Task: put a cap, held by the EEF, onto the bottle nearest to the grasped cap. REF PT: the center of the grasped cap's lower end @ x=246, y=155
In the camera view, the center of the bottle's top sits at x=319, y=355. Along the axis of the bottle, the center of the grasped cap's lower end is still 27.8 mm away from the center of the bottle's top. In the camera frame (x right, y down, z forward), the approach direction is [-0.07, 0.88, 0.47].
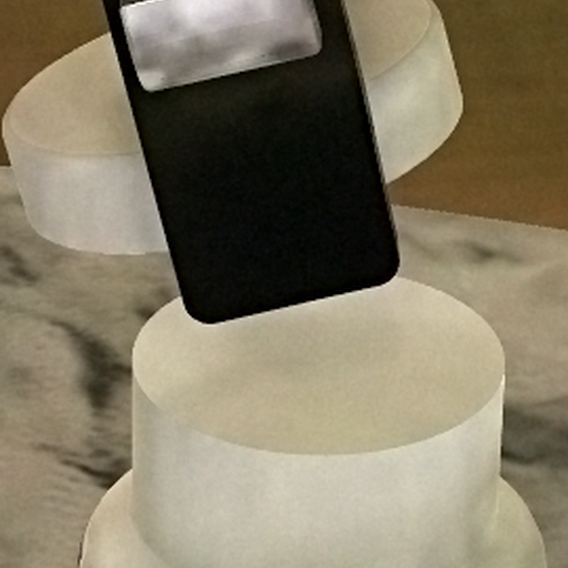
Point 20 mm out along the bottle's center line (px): x=323, y=194
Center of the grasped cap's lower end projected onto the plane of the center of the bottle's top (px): x=243, y=384
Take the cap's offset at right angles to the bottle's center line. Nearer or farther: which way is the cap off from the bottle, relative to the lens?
Nearer
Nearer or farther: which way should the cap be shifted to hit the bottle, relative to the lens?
Farther
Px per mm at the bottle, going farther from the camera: 4.6
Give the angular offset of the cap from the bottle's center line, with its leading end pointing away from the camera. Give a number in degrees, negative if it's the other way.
-6.1
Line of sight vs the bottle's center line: 59.9°
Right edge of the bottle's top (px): x=506, y=358
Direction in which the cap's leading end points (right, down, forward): [0.21, 0.89, 0.39]
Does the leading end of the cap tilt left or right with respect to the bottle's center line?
Right
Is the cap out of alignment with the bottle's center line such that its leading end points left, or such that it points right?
Right
